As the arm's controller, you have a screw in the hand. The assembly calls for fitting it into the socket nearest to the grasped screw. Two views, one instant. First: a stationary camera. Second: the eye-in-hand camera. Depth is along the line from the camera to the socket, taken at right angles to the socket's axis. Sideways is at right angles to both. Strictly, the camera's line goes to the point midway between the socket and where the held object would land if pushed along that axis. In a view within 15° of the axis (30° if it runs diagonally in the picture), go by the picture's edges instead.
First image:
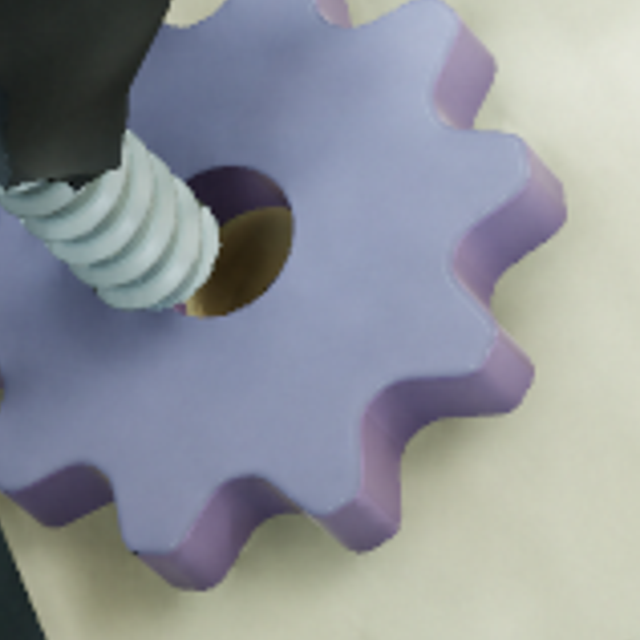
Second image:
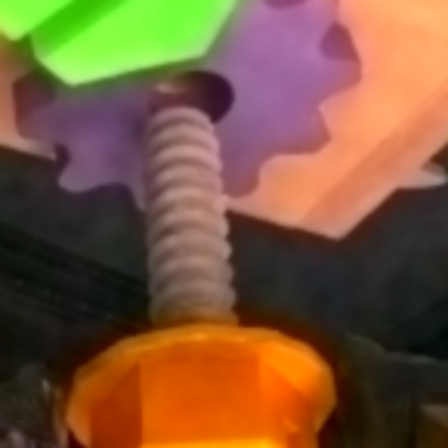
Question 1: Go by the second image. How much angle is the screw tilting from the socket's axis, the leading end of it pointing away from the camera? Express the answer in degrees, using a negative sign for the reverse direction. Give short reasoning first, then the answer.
If it were straight, the screw would be seen about 49° from end-on
It's seen about 46° from end-on
Its back end leans 49 - 46 = 3° nearer to the camera, so its leading end points further from the camera
Answer: 3
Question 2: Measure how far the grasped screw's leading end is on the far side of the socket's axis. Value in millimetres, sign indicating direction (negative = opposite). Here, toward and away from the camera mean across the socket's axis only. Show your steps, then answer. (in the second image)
The second image: leading end at (176, 128), socket at (191, 102)
The first image: leading end at (162, 254), socket at (217, 241)
Let g be the gap along the axis, d the offset away from the second image's camera, and s the offset to the right in the second image
s ≈ -3.1 mm
In the second image it looks 3.4 mm out along the axis: 0.74 g + 0.68 d + 0.01 s = 3.4
In the first image it looks 3.9 mm across the axis (down is positive): 0.91 d - 0.41 s = 3.9
Solving: g = 2.0 mm, d = 2.9 mm
Answer: 2.9
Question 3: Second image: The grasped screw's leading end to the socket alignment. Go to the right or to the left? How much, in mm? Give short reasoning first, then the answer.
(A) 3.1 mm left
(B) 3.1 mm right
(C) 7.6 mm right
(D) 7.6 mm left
Leading end at (176, 128), socket at (191, 102)
Gap along the axis ≈ 2.0 mm
Pushed straight in, it lands at (174, 119)
Its miss has a component of 20.1 px to the left
Scale that way ≈ 6.46 px/mm
Offset = 20.1 / 6.46 = 3.1 mm
Answer: B
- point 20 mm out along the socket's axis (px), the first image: (114, 141)
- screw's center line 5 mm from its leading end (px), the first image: (132, 226)
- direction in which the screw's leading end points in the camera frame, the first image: [0.49, 0.49, 0.72]
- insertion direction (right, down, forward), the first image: [0.43, 0.42, 0.80]
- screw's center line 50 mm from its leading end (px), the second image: (198, 419)
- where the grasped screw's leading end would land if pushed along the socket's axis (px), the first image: (172, 263)
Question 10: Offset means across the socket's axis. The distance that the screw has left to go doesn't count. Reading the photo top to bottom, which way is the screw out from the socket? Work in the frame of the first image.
Toward the bottom
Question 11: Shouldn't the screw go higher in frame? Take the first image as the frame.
Yes
